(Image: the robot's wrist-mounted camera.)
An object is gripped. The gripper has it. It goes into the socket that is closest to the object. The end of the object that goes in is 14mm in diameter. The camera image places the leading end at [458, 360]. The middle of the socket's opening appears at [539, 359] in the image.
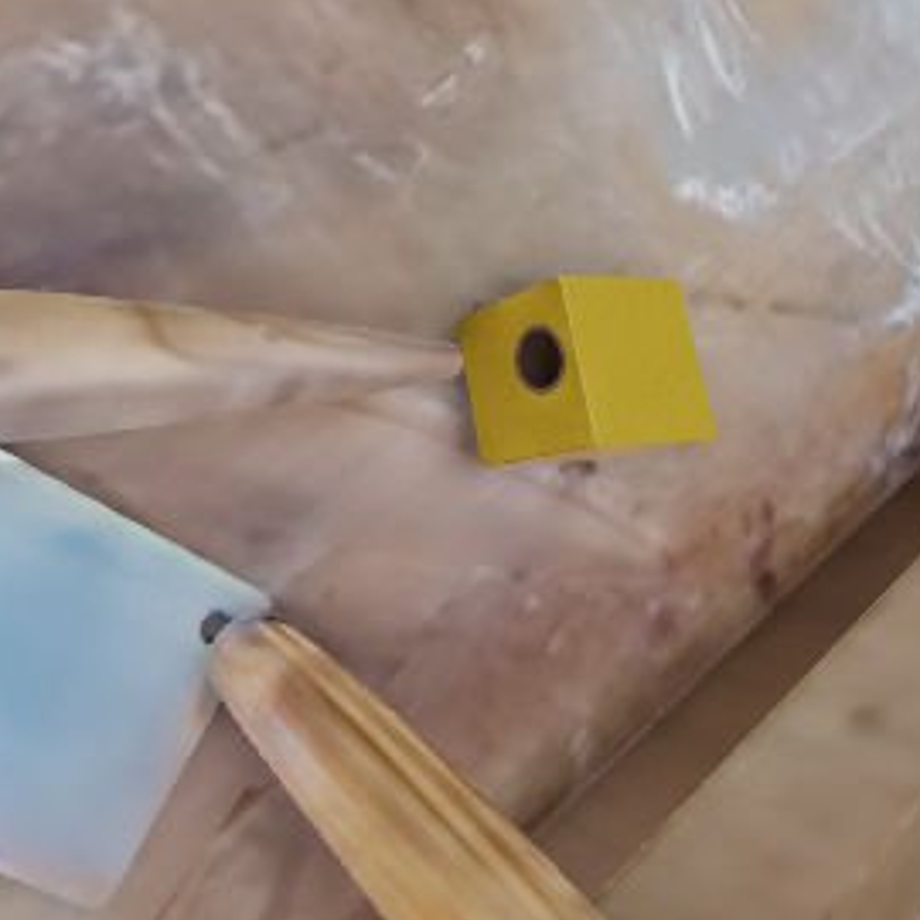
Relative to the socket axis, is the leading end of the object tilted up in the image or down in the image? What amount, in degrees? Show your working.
Leading end at [458, 360]
50 mm back along its center line: [291, 362]
If it were straight, that would be at [291, 363]
The difference has a component of 1.2 px up in the image
At about 4.09 px/mm, that's 1.2 / 4.09 = 0.3 mm
Its rear end leans asin(0.3 / 50) = 0° that way
Answer: 0 deg
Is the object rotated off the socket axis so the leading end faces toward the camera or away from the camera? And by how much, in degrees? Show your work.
Leading end at [458, 360]
50 mm back along its center line: [291, 362]
If it were straight, that would be at [291, 363]
The difference has a component of 0.5 px toward the camera
At about 1.96 px/mm, that's 0.5 / 1.96 = 0.3 mm
Its rear end leans asin(0.3 / 50) = 0° that way
Answer: 0 deg
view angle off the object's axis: 51 deg
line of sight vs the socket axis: 47 deg
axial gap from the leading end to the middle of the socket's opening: 28.9 mm
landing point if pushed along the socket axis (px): [543, 359]
